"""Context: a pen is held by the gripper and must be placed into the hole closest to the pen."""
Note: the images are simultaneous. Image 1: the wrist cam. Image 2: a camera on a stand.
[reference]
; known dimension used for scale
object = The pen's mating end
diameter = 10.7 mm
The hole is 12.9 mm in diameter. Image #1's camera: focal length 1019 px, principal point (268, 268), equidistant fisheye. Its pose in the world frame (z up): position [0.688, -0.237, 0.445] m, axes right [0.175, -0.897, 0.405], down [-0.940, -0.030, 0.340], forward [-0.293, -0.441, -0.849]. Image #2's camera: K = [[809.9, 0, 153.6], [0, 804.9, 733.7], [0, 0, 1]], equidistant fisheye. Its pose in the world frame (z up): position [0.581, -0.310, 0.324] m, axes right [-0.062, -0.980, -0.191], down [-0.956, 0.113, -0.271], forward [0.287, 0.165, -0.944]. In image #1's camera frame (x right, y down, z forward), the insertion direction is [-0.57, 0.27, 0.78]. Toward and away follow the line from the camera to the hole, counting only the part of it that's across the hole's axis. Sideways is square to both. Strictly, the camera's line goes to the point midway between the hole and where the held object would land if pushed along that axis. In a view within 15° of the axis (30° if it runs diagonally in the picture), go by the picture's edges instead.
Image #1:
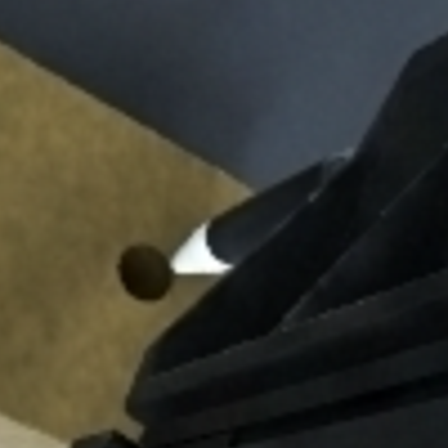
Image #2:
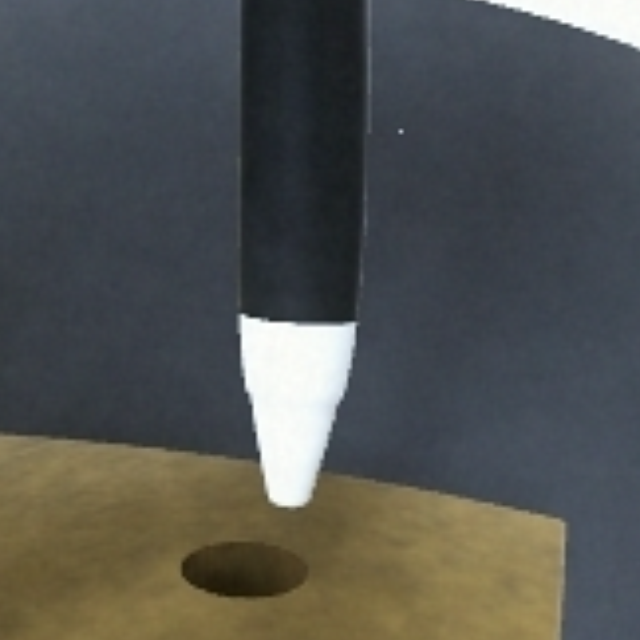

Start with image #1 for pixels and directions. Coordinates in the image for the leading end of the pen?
(179, 264)
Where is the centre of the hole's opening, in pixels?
(145, 272)
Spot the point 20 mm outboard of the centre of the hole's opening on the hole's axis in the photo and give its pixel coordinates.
(192, 246)
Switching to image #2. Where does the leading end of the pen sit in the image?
(288, 500)
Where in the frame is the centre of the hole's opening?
(244, 568)
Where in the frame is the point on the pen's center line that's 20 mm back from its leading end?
(299, 296)
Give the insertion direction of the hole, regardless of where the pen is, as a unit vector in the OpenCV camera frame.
[0.04, 0.79, 0.62]
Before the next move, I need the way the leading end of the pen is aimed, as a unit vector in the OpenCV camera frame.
[0.02, 0.78, 0.63]
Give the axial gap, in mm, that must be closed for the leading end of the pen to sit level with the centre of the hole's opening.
7 mm
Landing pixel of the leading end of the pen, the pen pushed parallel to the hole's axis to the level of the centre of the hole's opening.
(285, 568)
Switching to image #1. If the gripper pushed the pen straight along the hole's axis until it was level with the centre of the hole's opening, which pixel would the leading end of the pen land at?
(162, 273)
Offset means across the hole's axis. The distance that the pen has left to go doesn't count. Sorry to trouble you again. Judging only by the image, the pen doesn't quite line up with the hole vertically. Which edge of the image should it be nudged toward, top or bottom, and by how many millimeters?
Top, 2 mm
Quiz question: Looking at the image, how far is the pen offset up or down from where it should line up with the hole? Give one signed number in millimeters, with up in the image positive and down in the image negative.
-2 mm
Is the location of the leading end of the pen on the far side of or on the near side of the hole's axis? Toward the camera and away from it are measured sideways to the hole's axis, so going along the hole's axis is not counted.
Far side
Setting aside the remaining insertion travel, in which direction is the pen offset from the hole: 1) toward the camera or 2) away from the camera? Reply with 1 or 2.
2
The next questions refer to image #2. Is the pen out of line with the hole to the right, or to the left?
right
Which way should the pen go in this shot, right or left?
It should go left.
